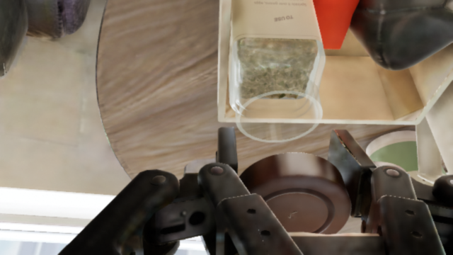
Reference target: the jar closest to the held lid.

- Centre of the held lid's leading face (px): (287,192)
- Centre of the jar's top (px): (278,118)
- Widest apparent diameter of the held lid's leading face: 110 px
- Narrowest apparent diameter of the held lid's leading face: 73 px
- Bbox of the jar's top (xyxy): [236, 90, 322, 142]
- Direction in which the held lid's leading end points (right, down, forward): [-0.01, -0.62, 0.78]
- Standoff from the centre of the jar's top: 0.033 m
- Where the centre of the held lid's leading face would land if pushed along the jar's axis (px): (280,125)
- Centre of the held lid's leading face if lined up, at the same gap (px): (286,186)
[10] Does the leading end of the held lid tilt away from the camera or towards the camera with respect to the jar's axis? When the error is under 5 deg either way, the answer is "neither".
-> Away
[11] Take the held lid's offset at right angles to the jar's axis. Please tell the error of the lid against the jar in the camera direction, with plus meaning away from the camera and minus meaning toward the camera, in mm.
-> +5 mm
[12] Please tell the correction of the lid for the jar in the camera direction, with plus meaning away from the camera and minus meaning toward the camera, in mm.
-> -5 mm
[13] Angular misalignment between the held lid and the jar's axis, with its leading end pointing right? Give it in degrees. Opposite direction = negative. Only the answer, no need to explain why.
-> -3
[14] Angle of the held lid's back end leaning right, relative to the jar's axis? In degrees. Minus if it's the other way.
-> +3
